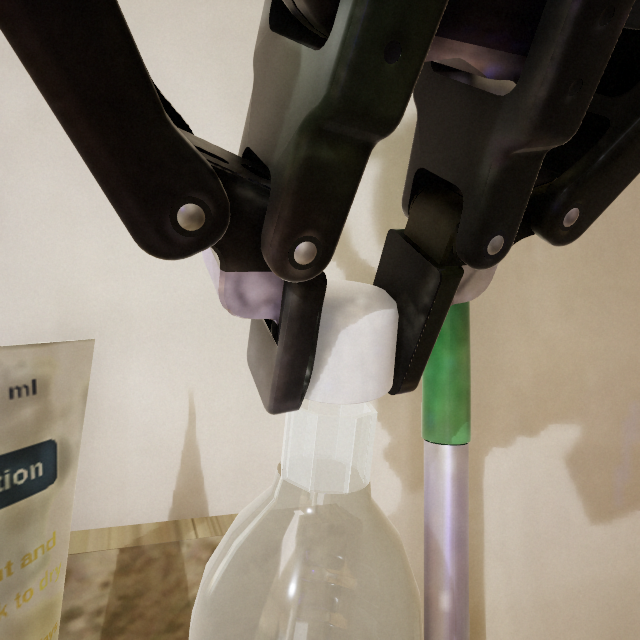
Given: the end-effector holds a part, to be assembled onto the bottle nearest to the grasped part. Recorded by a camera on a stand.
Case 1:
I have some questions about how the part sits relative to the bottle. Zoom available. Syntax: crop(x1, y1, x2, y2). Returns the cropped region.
crop(250, 230, 450, 430)
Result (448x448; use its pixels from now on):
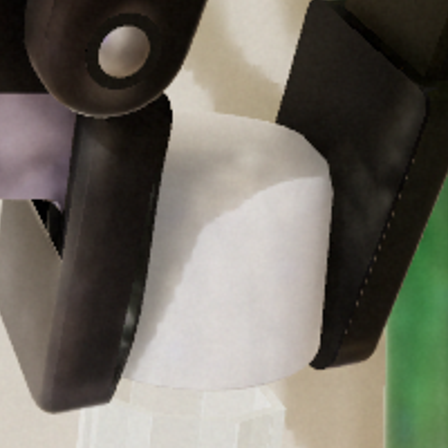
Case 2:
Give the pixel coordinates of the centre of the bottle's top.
(182, 389)
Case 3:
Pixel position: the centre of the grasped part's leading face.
(190, 331)
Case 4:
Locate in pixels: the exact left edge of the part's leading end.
(63, 321)
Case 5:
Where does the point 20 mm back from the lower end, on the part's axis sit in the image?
(201, 159)
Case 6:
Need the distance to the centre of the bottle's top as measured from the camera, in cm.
11.5 cm
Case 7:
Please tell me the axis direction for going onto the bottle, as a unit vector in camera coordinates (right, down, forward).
[-0.11, 0.99, 0.09]
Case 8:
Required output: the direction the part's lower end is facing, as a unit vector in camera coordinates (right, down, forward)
[-0.05, 0.95, 0.31]
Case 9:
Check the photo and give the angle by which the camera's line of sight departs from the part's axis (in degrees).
65 deg
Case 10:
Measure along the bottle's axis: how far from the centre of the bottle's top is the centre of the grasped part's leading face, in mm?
6.5 mm
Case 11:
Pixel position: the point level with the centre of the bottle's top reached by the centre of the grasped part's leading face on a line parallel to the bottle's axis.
(184, 387)
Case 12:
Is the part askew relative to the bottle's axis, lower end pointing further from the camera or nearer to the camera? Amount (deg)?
further, 13 deg
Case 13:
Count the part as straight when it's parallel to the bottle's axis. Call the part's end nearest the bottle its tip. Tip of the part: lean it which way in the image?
Left
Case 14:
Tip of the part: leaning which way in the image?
Right
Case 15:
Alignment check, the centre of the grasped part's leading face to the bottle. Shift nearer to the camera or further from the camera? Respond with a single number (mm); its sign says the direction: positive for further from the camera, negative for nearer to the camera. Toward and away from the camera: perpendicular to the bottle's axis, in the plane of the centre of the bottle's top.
-0.7
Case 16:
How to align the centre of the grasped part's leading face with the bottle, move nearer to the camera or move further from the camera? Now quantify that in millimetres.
nearer, 0.7 mm
